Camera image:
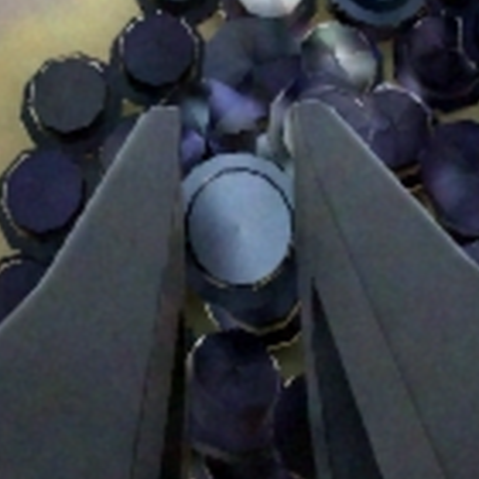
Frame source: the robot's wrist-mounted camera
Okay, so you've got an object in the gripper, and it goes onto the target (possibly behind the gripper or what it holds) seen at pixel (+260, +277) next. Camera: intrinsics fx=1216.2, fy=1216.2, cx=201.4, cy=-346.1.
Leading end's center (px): (237, 230)
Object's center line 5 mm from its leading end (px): (239, 226)
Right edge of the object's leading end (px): (309, 230)
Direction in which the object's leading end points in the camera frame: [-0.01, 0.48, 0.88]
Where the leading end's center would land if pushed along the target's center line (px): (236, 295)
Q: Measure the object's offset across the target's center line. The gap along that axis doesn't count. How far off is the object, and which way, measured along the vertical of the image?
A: 1.7 mm toward the bottom
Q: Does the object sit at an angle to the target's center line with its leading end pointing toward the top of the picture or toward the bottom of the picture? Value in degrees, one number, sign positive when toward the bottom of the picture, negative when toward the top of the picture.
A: -10
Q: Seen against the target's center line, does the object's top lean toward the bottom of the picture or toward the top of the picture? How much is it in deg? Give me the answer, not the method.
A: Down, 10°
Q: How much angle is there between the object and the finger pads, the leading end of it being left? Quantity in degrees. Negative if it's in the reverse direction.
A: 1
